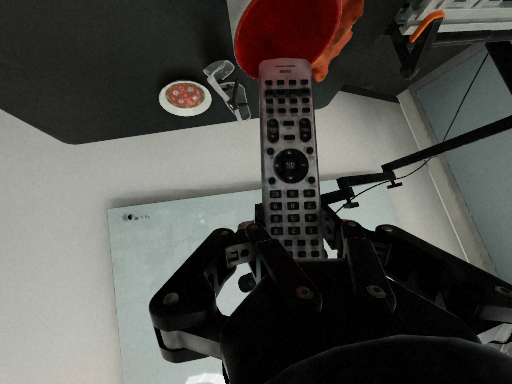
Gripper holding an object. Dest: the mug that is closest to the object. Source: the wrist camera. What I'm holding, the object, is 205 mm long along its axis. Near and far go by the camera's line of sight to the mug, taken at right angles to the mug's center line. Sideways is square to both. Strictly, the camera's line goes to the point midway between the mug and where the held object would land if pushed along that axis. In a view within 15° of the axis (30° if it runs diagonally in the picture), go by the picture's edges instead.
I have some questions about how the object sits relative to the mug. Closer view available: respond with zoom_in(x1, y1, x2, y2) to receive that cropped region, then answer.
zoom_in(160, 0, 470, 310)
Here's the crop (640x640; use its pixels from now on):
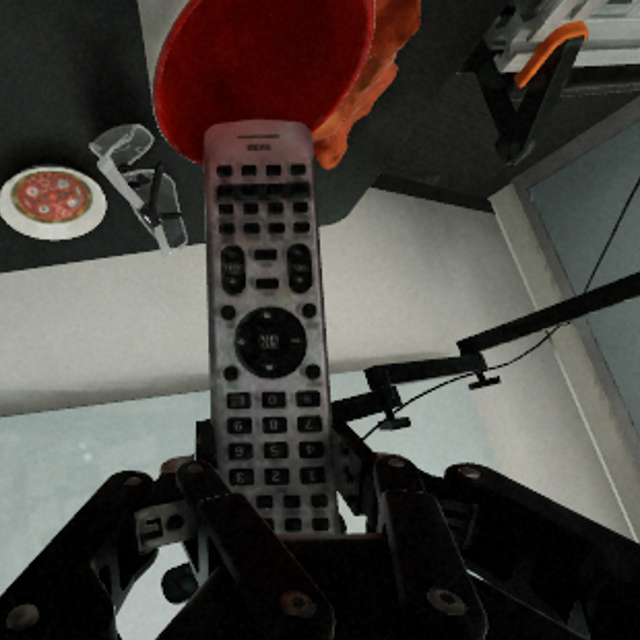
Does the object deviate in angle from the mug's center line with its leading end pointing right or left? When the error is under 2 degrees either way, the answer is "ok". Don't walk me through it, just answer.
right
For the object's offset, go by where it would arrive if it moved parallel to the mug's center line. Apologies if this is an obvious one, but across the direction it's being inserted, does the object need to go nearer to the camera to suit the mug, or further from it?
nearer
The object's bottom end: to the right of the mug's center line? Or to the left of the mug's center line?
left
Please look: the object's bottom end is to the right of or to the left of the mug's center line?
left
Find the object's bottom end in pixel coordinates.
(254, 129)
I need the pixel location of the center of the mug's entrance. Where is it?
(260, 85)
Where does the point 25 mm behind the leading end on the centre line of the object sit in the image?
(256, 180)
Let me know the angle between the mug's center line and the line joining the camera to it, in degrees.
46 degrees
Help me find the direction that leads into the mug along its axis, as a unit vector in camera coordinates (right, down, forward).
[-0.23, -0.96, 0.17]
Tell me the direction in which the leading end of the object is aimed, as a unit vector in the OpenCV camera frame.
[-0.03, -0.99, 0.13]
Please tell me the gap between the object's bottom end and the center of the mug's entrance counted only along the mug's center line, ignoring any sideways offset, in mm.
2.8 mm
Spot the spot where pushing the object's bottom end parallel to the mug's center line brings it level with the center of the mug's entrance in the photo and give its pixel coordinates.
(252, 124)
